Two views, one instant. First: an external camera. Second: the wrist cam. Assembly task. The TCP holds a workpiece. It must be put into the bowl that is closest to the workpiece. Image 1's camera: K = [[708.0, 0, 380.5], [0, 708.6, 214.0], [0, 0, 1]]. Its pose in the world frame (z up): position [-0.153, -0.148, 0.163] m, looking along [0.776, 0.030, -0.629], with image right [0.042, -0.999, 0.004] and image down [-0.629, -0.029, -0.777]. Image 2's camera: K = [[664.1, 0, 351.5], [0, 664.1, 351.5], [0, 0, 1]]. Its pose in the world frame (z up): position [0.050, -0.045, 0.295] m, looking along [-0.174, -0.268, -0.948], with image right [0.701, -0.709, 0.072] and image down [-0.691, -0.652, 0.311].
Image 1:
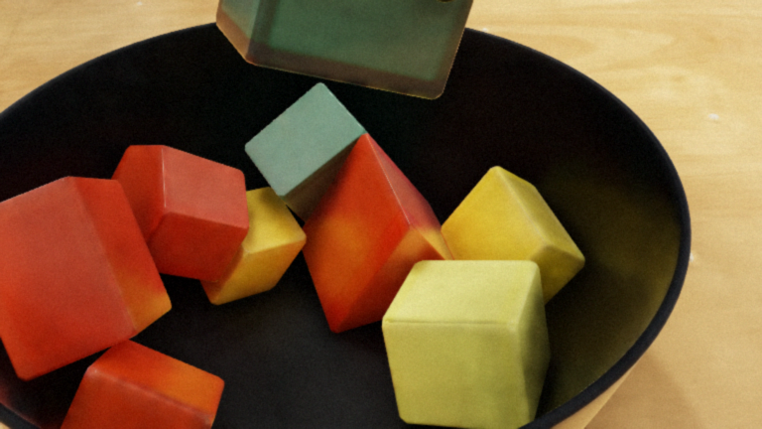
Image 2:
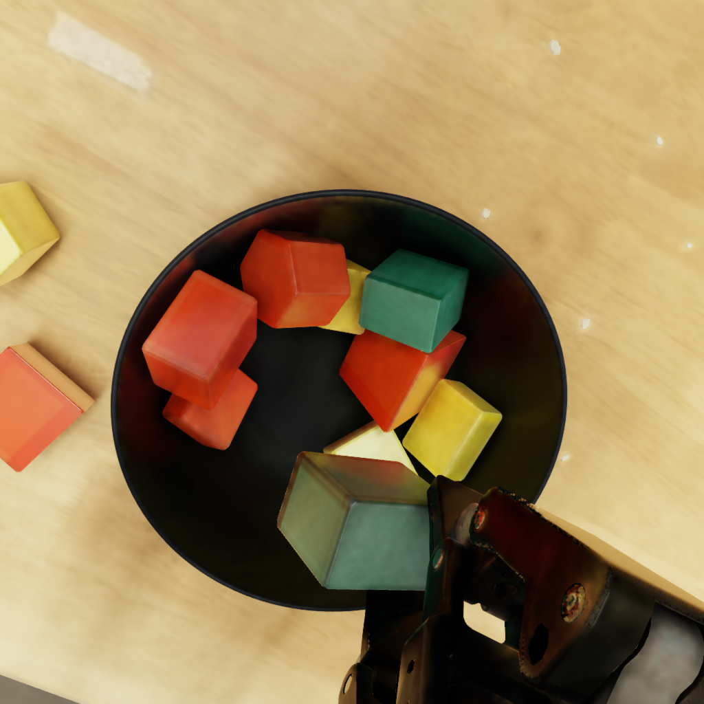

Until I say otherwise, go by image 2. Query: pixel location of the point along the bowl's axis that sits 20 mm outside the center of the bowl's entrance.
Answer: [348, 447]

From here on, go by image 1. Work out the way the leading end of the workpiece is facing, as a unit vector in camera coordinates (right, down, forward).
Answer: [-0.30, 0.88, 0.38]

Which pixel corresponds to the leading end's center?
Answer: [326, 62]

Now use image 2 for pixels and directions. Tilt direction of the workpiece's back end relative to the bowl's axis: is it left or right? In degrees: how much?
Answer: Right, 23 degrees

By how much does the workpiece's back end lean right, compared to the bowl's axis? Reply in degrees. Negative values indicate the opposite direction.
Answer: 23

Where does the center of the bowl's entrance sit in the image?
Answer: [344, 423]

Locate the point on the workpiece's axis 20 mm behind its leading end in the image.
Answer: [368, 521]

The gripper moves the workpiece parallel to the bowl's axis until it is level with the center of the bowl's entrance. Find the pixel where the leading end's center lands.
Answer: [335, 451]

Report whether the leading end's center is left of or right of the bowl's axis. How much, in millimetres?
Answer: Left, 5 mm

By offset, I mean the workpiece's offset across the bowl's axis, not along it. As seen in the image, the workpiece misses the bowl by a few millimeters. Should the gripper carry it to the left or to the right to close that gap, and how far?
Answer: To the right, 5 mm

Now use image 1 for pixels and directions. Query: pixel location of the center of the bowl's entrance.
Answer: [313, 156]

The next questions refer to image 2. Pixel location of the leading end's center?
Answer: [339, 491]

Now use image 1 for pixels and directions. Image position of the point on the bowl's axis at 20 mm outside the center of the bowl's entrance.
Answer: [308, 81]

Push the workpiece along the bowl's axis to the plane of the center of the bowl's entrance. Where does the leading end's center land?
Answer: [332, 183]

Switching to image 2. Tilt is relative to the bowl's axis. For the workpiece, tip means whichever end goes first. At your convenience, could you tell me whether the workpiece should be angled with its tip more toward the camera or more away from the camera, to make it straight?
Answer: Away

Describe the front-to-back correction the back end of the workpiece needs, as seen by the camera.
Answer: Leaning toward the camera

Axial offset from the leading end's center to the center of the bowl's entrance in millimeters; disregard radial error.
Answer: 30 mm

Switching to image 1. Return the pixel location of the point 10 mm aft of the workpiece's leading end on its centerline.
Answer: [340, 13]

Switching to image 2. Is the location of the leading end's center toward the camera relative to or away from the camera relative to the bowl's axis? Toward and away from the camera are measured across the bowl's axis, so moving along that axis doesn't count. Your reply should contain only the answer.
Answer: Away

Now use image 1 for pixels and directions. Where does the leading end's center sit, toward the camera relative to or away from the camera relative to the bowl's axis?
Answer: Toward

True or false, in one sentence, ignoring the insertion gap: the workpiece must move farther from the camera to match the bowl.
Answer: True, it must move farther from the camera.

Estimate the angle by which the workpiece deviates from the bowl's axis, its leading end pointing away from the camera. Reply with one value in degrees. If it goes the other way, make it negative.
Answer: -14

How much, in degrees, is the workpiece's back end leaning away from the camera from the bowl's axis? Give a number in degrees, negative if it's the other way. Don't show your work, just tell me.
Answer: 14
